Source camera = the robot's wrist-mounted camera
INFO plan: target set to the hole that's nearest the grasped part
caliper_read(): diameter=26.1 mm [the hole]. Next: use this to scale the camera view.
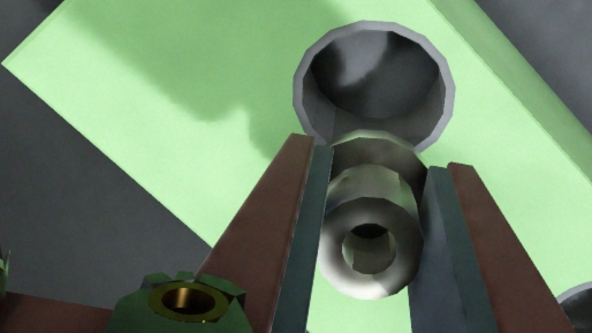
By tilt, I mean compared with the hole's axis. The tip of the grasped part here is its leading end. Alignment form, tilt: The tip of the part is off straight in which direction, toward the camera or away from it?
The tip is off straight by 16.0° away from the camera.

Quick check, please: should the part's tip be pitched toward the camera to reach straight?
Yes

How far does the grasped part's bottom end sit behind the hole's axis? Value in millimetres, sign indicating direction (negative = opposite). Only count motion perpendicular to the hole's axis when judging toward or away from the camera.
14.3

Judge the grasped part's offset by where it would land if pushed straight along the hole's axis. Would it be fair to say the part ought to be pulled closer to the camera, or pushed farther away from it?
pulled
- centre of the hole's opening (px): [373, 96]
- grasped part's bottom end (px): [368, 194]
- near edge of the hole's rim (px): [376, 28]
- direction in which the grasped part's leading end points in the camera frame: [0.02, -0.16, 0.99]
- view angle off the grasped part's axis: 17.0 degrees

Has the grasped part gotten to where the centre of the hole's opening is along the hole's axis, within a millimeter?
no
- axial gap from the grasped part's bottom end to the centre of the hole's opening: 10.8 mm
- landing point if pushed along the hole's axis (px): [369, 163]
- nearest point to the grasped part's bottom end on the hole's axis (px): [372, 124]
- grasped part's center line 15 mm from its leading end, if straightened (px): [366, 245]
